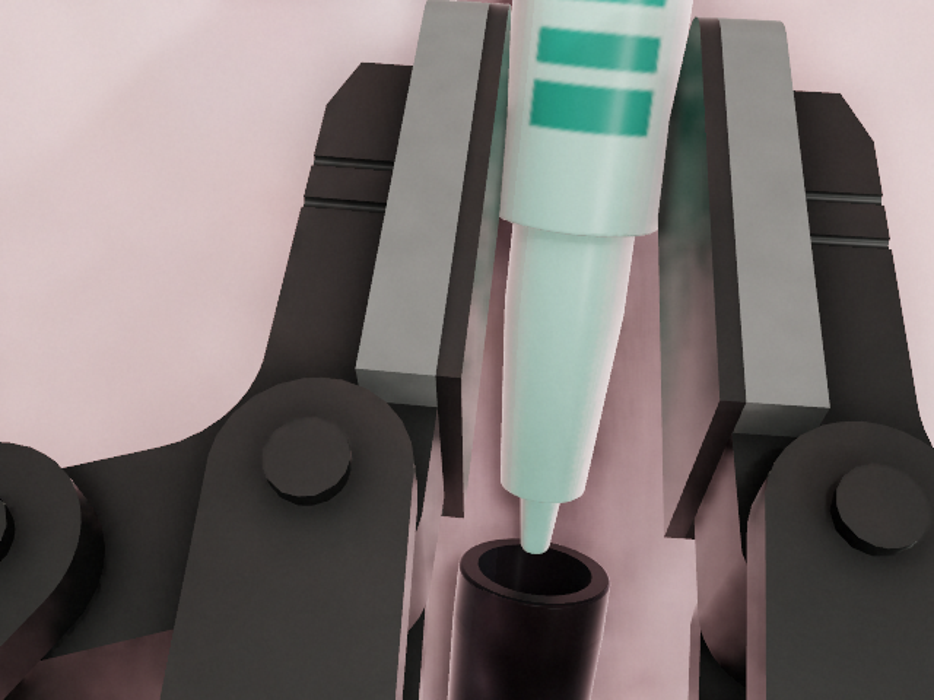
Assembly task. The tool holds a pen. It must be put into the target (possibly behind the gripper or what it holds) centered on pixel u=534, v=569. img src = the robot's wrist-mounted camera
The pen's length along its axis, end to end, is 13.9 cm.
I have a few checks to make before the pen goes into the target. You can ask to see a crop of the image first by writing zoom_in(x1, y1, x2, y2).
zoom_in(380, 260, 790, 670)
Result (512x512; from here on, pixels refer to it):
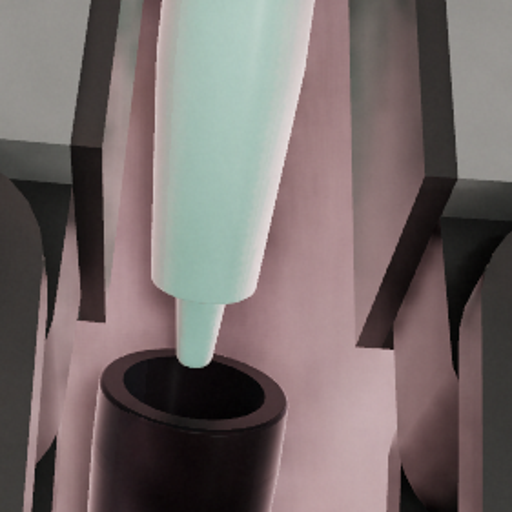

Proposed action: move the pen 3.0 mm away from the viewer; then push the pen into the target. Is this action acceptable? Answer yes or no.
No. That move goes the wrong way. Tilt the pen's back end 5.0° away from the viewer, pivoting on its leading end. Move the pen 3.0 mm toward the viewer. Then guide it straight in.

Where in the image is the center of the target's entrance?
(193, 386)

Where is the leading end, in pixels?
(193, 363)

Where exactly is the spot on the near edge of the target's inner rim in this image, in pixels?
(189, 418)

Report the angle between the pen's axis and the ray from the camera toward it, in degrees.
61.3

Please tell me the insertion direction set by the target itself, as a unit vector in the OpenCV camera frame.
[-0.11, 0.97, 0.23]

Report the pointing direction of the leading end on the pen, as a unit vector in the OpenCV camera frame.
[-0.09, 0.94, 0.32]

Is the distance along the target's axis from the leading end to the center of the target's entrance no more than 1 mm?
yes

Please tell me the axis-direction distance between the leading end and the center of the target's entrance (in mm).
0.8

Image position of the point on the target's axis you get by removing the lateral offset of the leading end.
(194, 378)

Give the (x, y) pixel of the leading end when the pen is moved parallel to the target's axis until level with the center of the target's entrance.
(192, 371)
